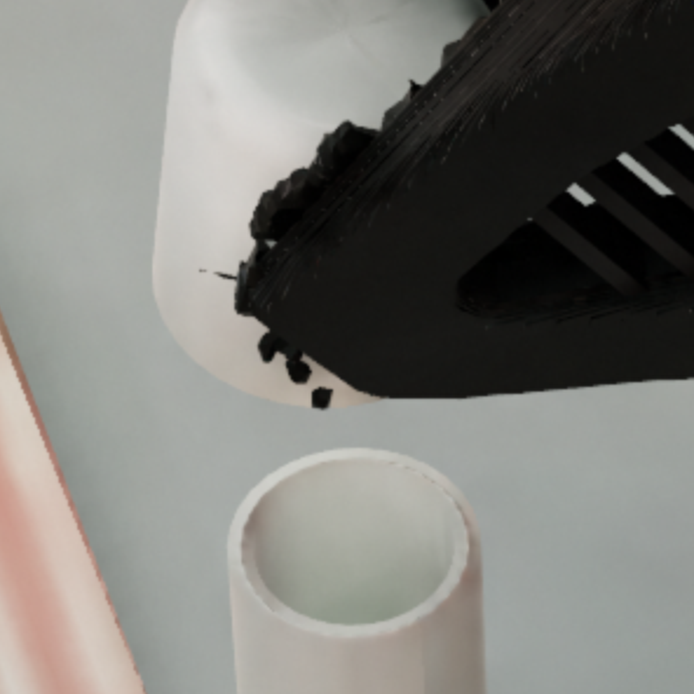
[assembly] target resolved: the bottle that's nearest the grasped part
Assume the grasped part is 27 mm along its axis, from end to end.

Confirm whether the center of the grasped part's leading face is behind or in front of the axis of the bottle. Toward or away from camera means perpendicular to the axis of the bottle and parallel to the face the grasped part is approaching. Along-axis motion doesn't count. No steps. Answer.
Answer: Behind
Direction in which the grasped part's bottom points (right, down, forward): [-0.03, 0.66, 0.75]
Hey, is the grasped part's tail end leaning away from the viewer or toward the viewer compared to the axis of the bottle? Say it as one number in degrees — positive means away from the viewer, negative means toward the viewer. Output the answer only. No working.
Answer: -1
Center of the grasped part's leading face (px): (315, 281)
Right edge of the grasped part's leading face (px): (478, 284)
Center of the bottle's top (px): (354, 546)
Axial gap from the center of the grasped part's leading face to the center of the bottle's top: 27 mm
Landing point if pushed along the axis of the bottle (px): (328, 513)
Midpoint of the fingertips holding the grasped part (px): (283, 211)
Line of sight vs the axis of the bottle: 39 degrees
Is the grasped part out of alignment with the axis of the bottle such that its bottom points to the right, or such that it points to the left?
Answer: Left
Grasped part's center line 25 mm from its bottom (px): (341, 52)
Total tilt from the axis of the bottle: 6 degrees
